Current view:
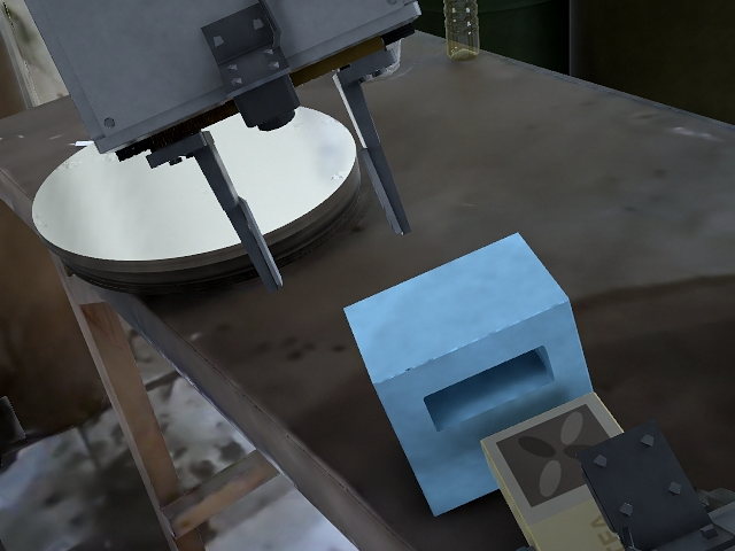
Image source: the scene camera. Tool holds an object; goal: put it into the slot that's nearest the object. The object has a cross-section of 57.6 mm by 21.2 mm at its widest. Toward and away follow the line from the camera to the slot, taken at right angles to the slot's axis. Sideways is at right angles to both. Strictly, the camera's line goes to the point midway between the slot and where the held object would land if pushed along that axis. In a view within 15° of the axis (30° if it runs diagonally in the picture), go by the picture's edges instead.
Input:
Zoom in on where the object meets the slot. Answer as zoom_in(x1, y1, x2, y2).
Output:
zoom_in(375, 191, 735, 551)
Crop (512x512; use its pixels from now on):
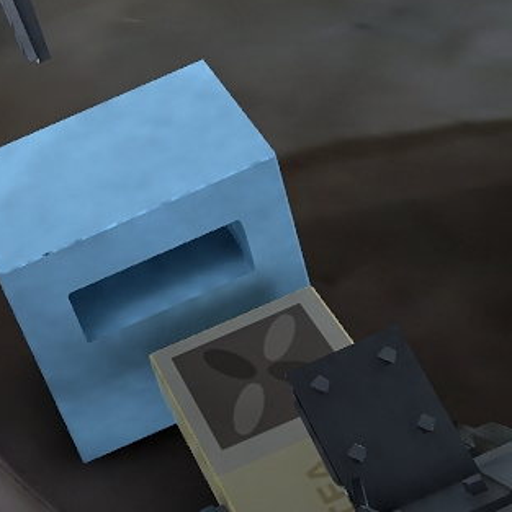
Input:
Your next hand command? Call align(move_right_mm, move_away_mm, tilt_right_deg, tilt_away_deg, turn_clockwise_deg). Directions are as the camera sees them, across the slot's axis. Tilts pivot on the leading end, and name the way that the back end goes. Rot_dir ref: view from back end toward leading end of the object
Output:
align(-10.8, -25.8, -1, 0, -2)
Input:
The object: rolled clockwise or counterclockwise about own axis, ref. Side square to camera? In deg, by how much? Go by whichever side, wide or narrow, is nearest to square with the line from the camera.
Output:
11 degrees clockwise
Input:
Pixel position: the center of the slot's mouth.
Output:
(163, 281)
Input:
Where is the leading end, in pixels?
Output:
(235, 340)
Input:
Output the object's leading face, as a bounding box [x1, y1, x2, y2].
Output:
[147, 282, 321, 395]
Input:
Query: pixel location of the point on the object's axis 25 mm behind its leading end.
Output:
(268, 393)
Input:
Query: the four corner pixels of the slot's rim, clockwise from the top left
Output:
(66, 294), (241, 218), (256, 269), (87, 343)
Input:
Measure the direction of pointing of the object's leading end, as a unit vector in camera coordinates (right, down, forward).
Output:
[-0.25, -0.52, 0.82]
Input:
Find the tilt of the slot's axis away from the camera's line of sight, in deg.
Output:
45
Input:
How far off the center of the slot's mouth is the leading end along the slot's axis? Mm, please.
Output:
13.0 mm
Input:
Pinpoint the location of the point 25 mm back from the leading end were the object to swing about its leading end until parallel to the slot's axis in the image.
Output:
(267, 393)
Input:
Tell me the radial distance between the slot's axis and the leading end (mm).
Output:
28.0
